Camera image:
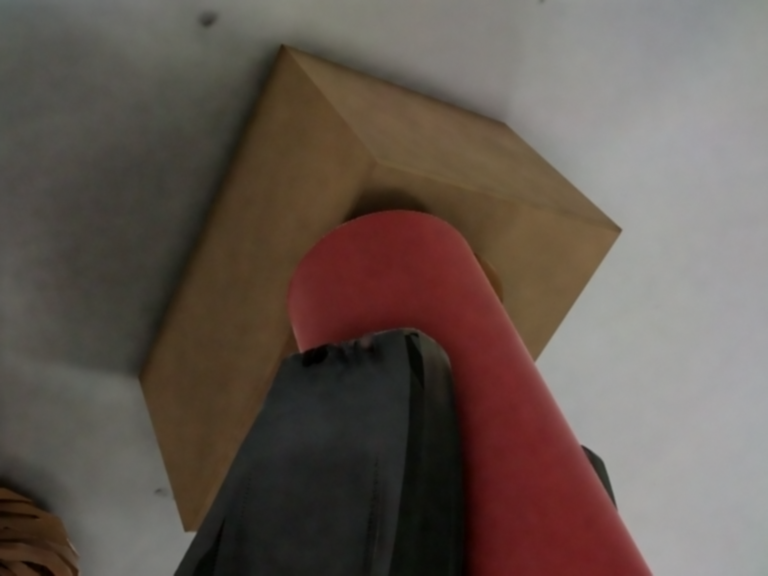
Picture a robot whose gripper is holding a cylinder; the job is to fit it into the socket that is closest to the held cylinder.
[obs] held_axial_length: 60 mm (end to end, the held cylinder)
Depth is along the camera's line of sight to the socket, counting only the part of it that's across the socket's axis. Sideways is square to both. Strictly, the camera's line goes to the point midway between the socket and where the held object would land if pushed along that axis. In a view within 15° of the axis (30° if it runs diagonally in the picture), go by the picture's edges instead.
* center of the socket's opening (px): (422, 324)
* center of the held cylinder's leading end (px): (381, 287)
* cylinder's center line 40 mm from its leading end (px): (470, 512)
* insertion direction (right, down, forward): [-0.39, -0.58, 0.71]
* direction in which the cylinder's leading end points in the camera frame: [-0.26, -0.65, 0.72]
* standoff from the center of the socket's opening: 4.0 mm
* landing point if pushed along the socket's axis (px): (371, 272)

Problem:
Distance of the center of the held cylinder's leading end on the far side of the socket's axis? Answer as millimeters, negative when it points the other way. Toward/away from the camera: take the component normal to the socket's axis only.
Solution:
-16.0

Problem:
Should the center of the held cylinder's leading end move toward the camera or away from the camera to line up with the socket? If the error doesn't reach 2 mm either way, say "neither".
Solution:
away

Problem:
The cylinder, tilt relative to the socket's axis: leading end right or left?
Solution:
right

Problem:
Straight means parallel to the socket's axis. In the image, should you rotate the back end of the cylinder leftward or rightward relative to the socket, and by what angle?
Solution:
Rightward, 9°
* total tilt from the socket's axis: 9°
